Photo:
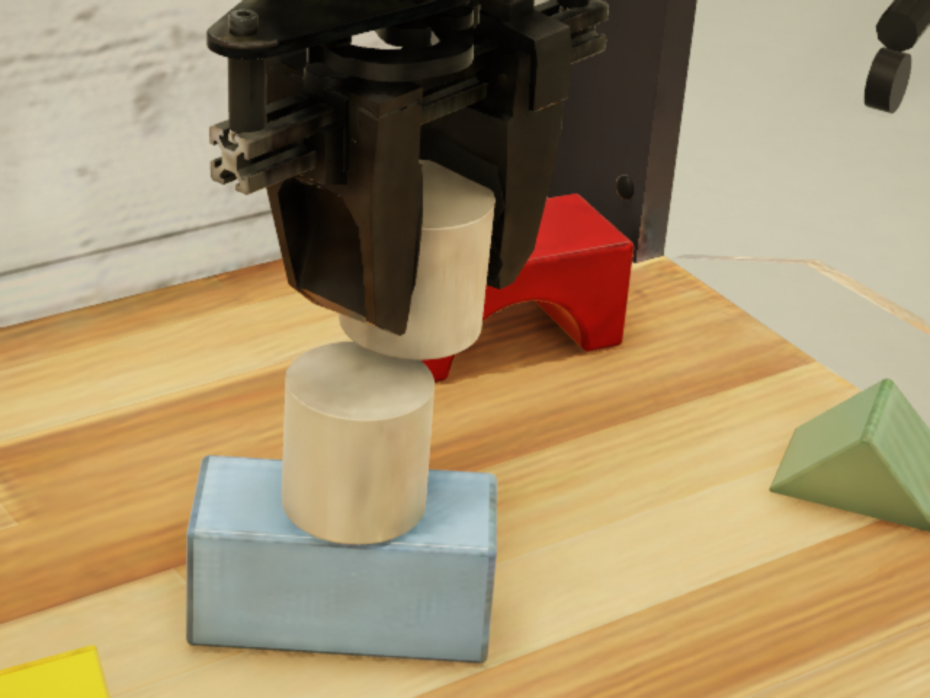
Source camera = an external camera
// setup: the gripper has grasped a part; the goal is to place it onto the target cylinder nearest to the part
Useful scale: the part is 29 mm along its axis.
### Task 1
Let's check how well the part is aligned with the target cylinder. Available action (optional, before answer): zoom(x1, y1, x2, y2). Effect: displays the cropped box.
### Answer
zoom(210, 130, 670, 590)
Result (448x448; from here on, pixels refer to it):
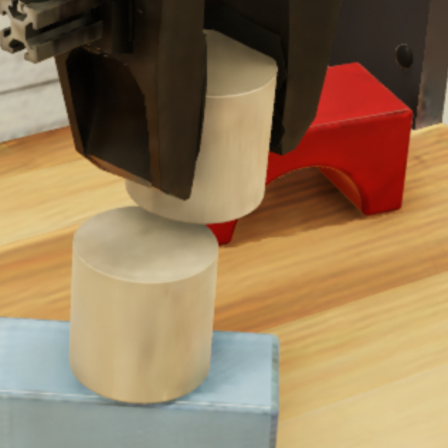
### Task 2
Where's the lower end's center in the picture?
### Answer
(194, 188)
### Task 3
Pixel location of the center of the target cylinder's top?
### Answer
(146, 241)
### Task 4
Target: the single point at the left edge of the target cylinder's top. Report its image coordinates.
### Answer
(72, 237)
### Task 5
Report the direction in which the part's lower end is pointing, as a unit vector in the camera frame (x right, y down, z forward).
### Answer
[-0.09, 0.85, 0.52]
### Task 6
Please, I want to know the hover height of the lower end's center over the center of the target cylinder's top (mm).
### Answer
2.4 mm
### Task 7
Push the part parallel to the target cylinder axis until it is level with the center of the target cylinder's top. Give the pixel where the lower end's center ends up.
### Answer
(193, 198)
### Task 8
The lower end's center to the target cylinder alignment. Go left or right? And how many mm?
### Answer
Left, 9.0 mm
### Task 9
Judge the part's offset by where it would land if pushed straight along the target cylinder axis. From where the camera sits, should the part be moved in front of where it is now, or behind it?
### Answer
in front
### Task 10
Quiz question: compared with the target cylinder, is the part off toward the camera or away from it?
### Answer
Away from it
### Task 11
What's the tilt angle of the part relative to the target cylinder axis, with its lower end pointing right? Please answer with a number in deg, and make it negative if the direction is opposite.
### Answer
-1.0
